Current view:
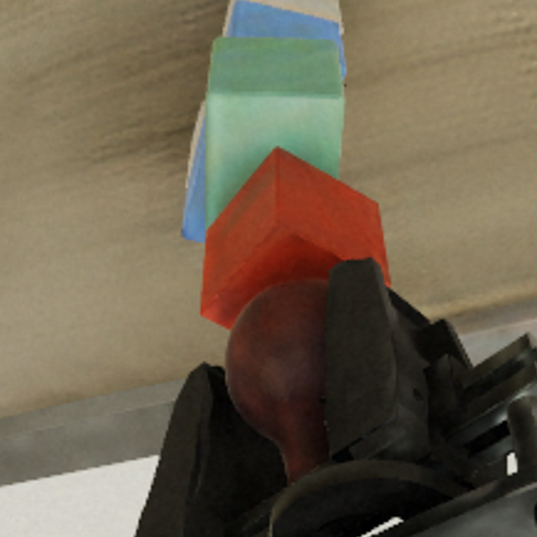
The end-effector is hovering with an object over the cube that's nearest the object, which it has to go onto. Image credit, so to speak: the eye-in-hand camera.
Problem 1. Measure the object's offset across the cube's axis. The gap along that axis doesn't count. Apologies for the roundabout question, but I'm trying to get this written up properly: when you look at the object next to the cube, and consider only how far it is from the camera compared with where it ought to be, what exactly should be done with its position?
Move it closer to the camera

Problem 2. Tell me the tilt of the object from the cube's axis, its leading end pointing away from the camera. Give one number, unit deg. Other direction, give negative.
0
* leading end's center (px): (306, 331)
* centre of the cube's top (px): (293, 302)
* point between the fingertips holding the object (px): (305, 341)
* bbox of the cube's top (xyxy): [195, 221, 393, 372]
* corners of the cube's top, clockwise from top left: (273, 221), (393, 285), (311, 372), (195, 319)
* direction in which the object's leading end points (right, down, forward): [-0.05, -0.70, 0.71]
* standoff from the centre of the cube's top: 5.5 mm
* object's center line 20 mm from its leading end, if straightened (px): (310, 404)
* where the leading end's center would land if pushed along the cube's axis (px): (306, 313)
